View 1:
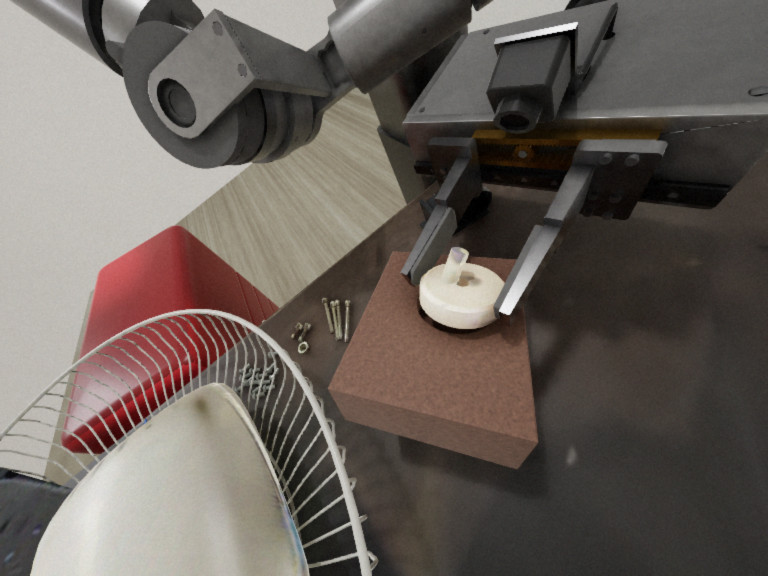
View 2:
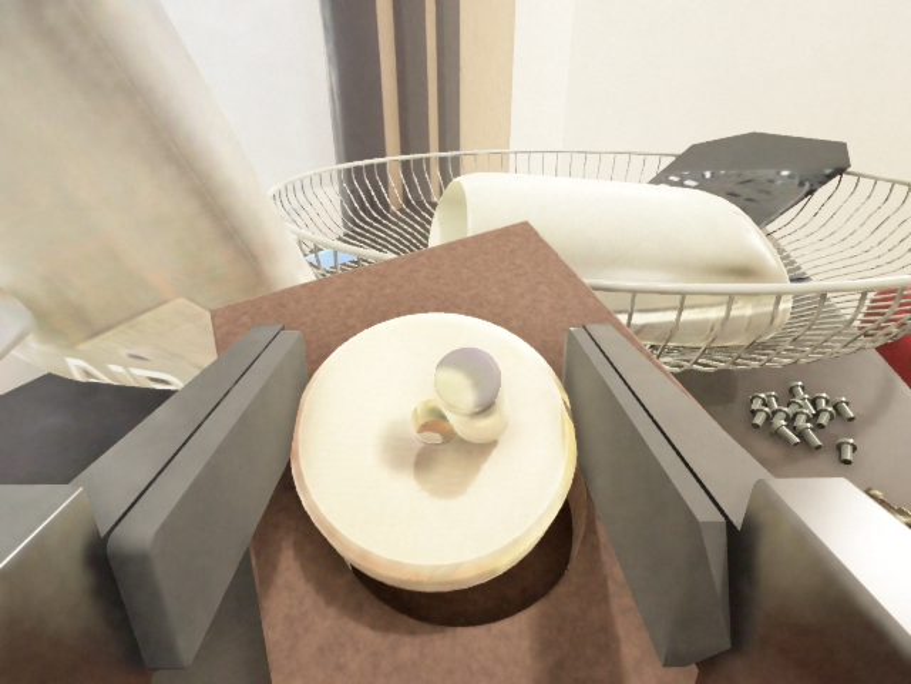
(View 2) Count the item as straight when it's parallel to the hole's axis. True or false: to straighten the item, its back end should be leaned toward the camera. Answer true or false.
false
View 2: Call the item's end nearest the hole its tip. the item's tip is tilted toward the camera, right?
no
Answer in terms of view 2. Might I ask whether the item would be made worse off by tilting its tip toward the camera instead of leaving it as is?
No
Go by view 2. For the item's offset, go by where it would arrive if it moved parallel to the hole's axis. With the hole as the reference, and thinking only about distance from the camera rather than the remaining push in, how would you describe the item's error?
Further from the camera than the target
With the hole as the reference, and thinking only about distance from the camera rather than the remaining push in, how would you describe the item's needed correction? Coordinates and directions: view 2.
Closer to the camera
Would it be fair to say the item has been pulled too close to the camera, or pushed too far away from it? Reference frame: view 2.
pushed
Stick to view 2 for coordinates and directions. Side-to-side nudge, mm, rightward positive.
3.6 mm
